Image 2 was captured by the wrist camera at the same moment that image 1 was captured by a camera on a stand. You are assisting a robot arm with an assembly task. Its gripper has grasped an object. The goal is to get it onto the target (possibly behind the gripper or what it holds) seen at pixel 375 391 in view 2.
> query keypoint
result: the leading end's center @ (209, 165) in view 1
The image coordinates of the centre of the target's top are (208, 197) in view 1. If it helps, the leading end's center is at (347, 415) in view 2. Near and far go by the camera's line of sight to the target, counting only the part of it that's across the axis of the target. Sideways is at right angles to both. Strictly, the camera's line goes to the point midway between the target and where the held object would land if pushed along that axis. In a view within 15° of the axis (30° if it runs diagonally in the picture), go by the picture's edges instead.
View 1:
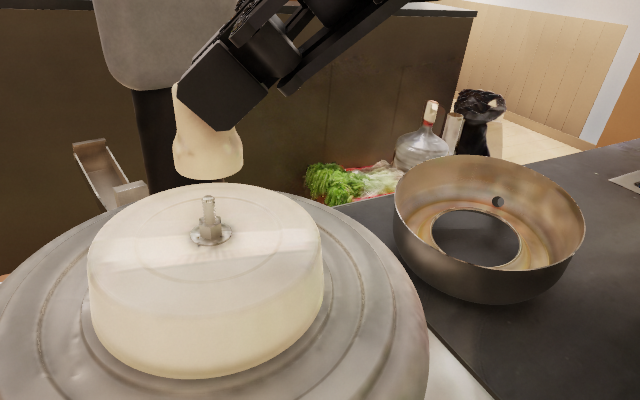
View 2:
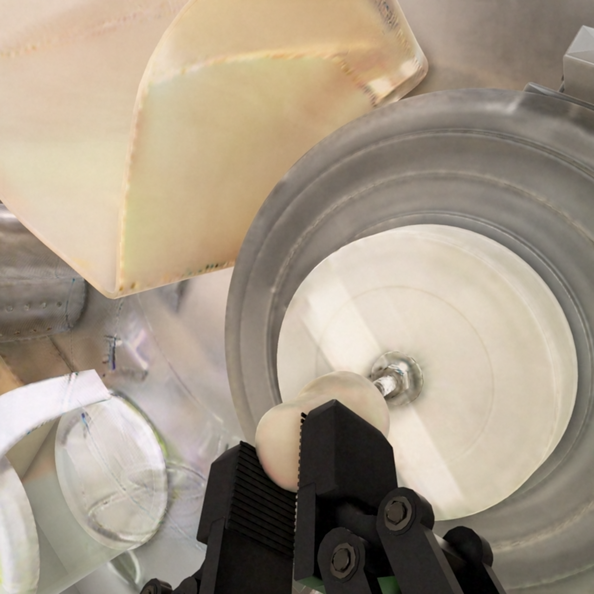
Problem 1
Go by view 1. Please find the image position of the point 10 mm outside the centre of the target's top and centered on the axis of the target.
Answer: (206, 172)
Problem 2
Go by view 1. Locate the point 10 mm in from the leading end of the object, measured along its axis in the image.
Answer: (207, 137)
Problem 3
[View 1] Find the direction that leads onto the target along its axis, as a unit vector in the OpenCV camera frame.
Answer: [-0.07, 0.85, 0.52]
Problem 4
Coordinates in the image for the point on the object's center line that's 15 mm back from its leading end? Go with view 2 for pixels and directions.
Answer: (317, 433)
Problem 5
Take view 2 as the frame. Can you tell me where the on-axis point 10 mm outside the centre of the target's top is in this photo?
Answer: (359, 400)
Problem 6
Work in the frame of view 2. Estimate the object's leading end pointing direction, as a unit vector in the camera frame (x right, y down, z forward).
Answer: [0.51, -0.06, 0.86]
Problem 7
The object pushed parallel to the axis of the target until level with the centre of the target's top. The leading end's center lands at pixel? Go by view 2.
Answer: (370, 401)
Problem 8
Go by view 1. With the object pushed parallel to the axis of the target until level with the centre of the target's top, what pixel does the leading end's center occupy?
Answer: (212, 201)
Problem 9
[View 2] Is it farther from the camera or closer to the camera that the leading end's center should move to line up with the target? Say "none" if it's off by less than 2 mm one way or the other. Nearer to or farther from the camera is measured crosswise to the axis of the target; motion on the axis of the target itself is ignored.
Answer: closer
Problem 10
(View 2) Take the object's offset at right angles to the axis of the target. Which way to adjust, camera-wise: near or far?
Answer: Near.
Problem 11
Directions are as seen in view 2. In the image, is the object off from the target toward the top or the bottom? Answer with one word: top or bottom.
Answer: bottom
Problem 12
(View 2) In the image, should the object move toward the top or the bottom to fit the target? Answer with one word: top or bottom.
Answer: top
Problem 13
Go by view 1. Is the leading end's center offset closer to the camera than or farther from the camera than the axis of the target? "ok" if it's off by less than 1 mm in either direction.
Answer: closer
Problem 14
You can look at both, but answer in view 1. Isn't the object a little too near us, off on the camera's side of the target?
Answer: Yes
